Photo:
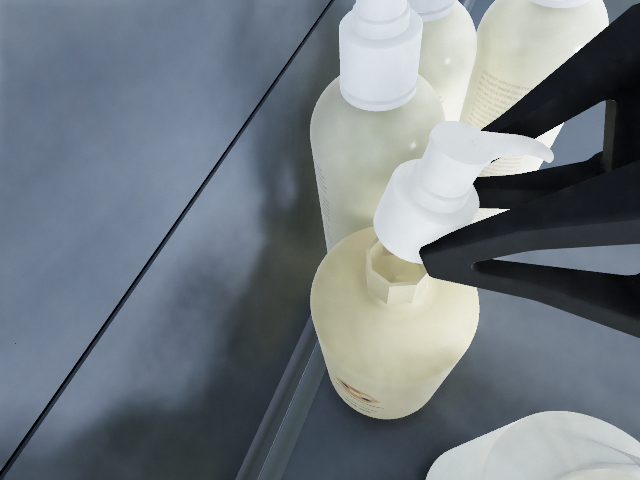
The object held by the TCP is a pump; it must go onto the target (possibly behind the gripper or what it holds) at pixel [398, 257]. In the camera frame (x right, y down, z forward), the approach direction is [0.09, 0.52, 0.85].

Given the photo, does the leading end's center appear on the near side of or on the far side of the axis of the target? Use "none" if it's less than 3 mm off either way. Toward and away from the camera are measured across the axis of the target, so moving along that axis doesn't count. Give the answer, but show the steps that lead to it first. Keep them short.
Leading end at [414, 228], target at [398, 257]
Gap along the axis ≈ 6.6 mm
Pushed straight on, it lands at [412, 238]
Its miss has a component of 21.4 px to the far side
Scale that way ≈ 2.37 px/mm
Offset = 21.4 / 2.37 = 9.0 mm
Answer: far side
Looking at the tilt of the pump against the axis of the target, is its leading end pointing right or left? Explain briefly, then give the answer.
Leading end at [414, 228]
30 mm back along its center line: [448, 167]
If it were straight, that would be at [425, 171]
The difference has a component of 23.0 px right
At about 3.55 px/mm, that's 23.0 / 3.55 = 6.5 mm
Its top leans asin(6.5 / 30) = 13° that way, so its leading end points left
Answer: left
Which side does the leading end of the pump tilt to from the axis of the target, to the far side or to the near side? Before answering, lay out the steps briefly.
Leading end at [414, 228]
30 mm back along its center line: [448, 167]
If it were straight, that would be at [425, 171]
The difference has a component of 9.9 px to the far side
At about 2.61 px/mm, that's 9.9 / 2.61 = 3.8 mm
Its top leans asin(3.8 / 30) = 7° that way, so its leading end points to the near side
Answer: near side
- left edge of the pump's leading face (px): [374, 215]
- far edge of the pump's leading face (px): [417, 198]
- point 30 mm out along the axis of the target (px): [406, 208]
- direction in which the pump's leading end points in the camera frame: [-0.15, 0.57, 0.81]
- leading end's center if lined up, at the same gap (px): [399, 248]
